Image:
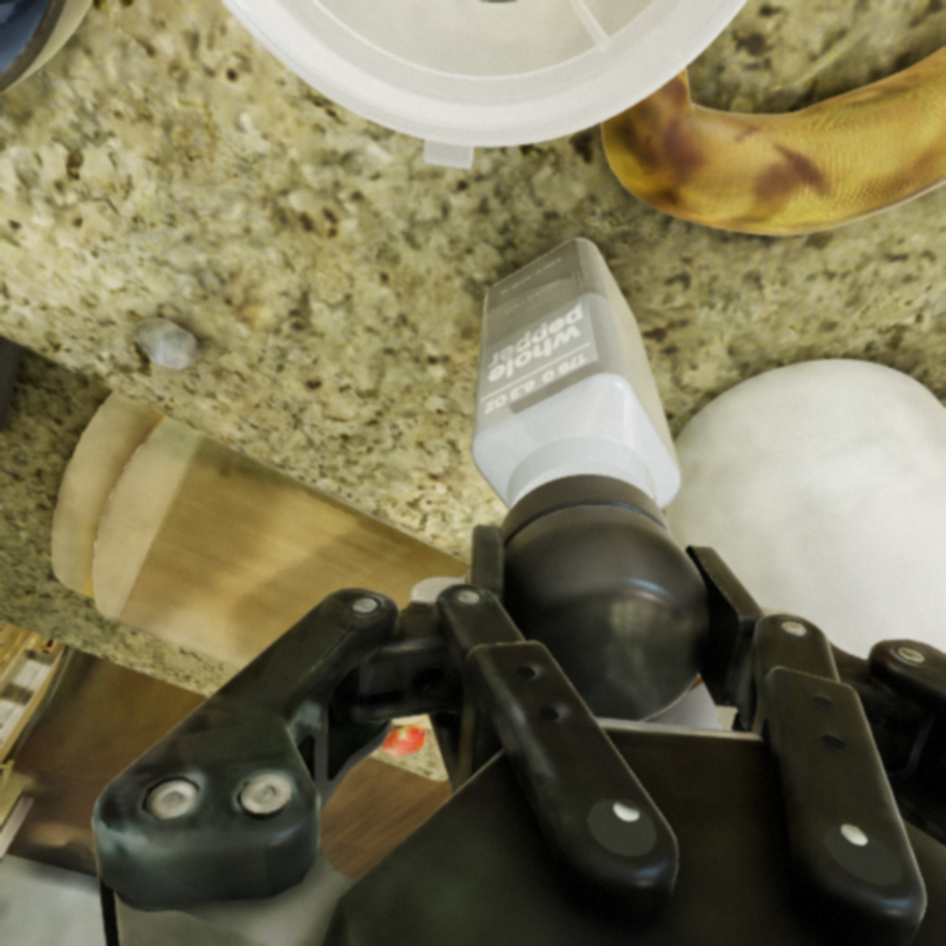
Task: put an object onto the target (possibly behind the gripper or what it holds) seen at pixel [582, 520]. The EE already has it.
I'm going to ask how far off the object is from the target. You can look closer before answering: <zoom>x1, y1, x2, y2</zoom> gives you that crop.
<zoom>420, 380, 870, 830</zoom>
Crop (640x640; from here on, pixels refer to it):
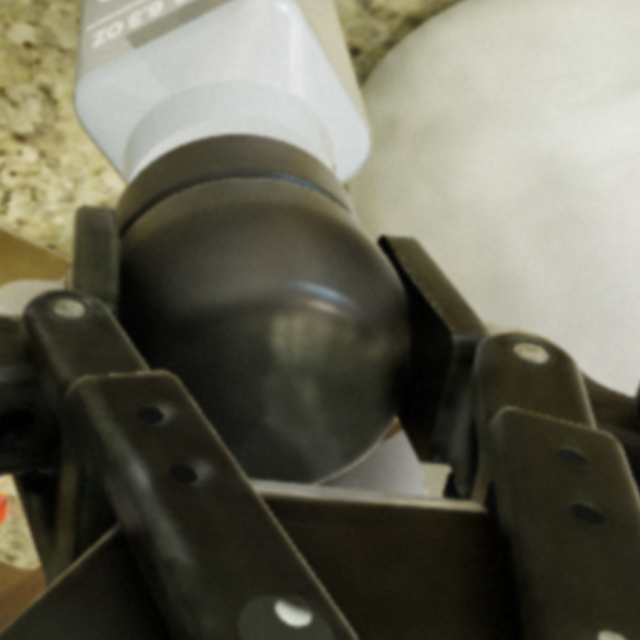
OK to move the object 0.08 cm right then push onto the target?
Not yet. Tilt the object's back end 3° left and 9° farther from the camera, pivoting on its leading end. Then make that move, and push it straight on.
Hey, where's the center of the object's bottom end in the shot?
(230, 239)
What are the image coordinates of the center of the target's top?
(230, 200)
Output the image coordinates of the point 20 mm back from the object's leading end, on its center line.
(242, 307)
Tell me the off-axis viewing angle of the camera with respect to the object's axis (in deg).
36
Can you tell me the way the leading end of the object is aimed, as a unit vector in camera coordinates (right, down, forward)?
[0.04, -0.49, 0.87]
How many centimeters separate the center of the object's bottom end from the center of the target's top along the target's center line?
1.11 cm
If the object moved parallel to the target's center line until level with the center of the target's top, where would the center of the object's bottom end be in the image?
(226, 199)
